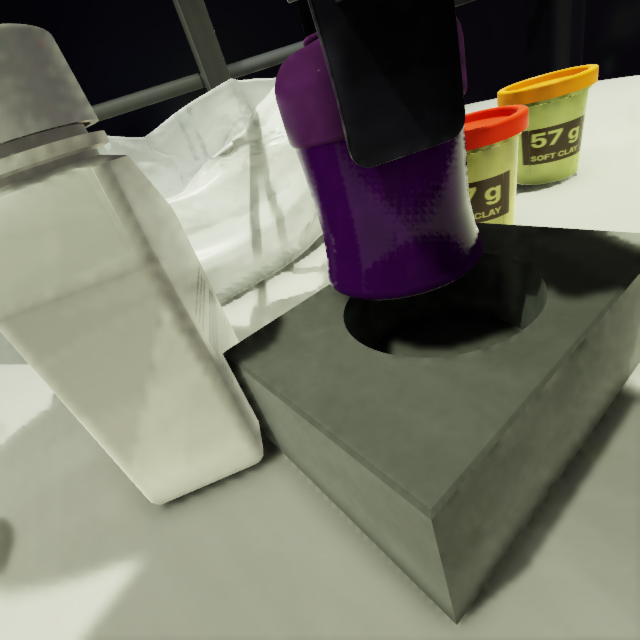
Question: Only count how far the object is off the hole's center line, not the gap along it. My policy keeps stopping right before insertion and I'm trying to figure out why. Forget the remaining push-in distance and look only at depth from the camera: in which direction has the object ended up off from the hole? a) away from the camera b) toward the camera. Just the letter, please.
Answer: a
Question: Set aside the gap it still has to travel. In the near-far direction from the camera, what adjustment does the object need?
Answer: Move it nearer the camera.
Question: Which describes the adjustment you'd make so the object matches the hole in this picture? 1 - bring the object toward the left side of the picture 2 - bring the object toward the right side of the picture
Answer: 2
